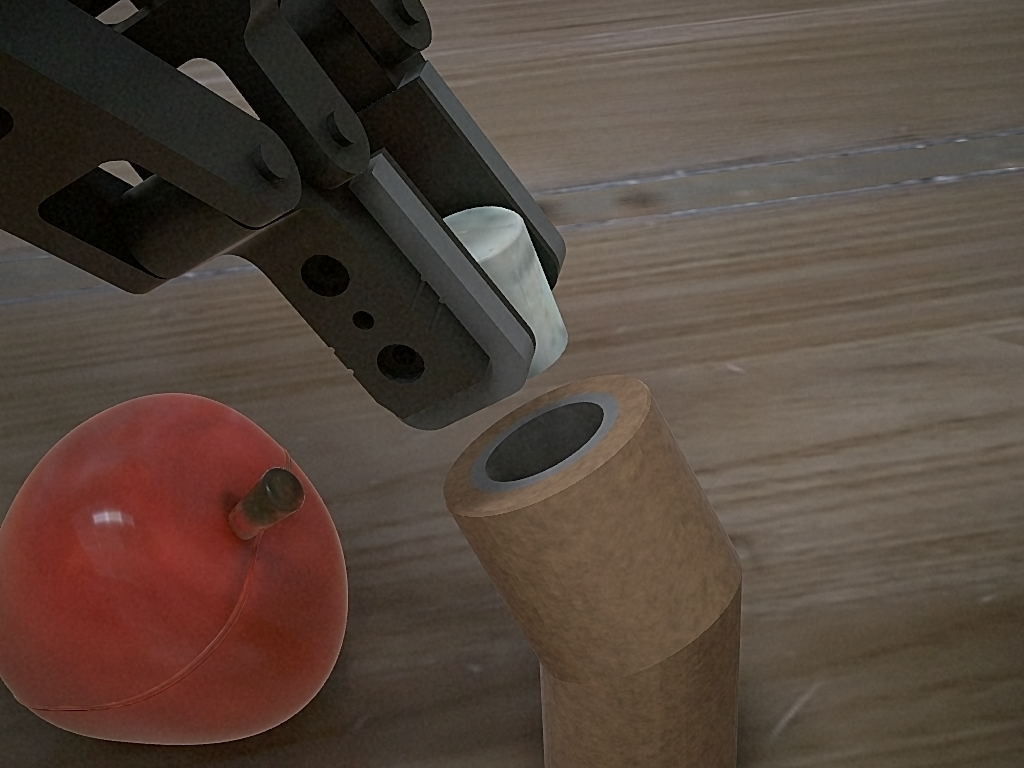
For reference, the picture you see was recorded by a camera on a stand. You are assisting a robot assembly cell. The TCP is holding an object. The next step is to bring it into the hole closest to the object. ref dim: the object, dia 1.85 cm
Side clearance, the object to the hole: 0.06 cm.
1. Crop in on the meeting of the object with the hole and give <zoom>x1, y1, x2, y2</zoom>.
<zoom>350, 170, 730, 550</zoom>
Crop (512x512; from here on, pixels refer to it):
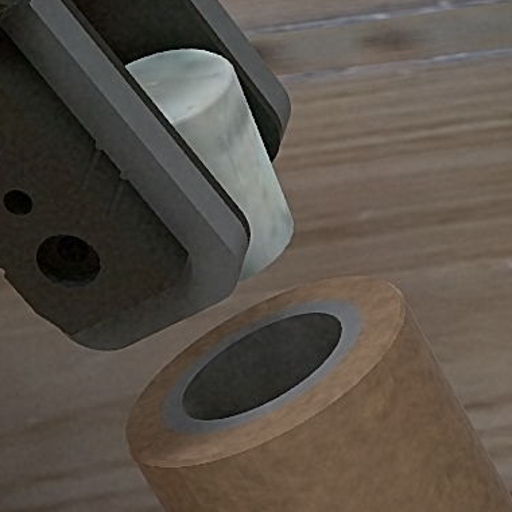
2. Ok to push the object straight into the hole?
Not yet. Tilt the object's rear end 9 deg to the left and 12 deg away from the viewer, pivoting on its leading end. Move the object 1.6 mm to the left. Then guide it straight in.
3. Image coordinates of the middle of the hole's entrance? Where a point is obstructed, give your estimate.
(261, 365)
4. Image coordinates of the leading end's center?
(210, 244)
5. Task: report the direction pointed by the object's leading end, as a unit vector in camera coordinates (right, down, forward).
[0.27, 0.80, 0.53]
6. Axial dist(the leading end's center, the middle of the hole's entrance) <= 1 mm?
no
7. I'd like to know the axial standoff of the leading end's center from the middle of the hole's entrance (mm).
15.3 mm
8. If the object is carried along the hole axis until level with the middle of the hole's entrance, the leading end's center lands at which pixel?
(274, 359)
